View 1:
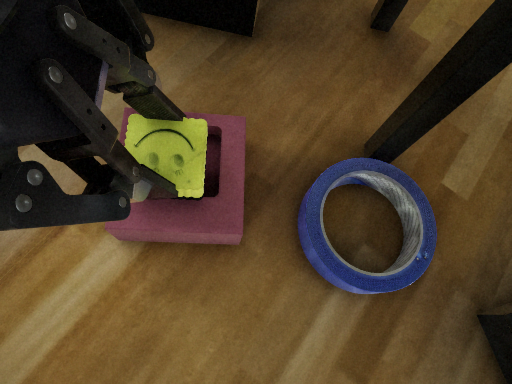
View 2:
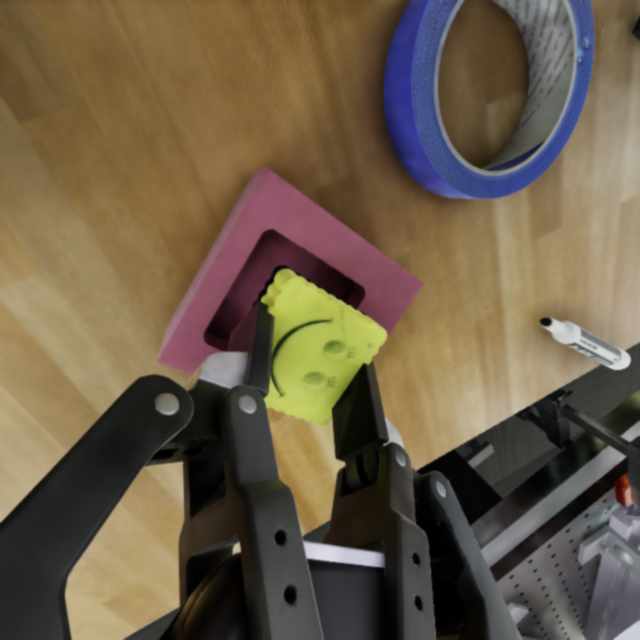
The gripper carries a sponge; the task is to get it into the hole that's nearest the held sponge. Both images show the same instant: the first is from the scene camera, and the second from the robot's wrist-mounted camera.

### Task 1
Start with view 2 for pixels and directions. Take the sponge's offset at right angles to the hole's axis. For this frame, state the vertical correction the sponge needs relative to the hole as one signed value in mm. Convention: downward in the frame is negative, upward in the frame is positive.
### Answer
+9.9 mm
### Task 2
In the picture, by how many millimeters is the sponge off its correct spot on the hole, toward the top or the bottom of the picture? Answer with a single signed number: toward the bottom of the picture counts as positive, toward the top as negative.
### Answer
+9.9 mm
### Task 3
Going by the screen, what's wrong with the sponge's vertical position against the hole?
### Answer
It's low
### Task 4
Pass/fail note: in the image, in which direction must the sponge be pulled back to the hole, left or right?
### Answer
Left
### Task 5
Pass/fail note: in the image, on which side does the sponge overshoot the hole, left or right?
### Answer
Right
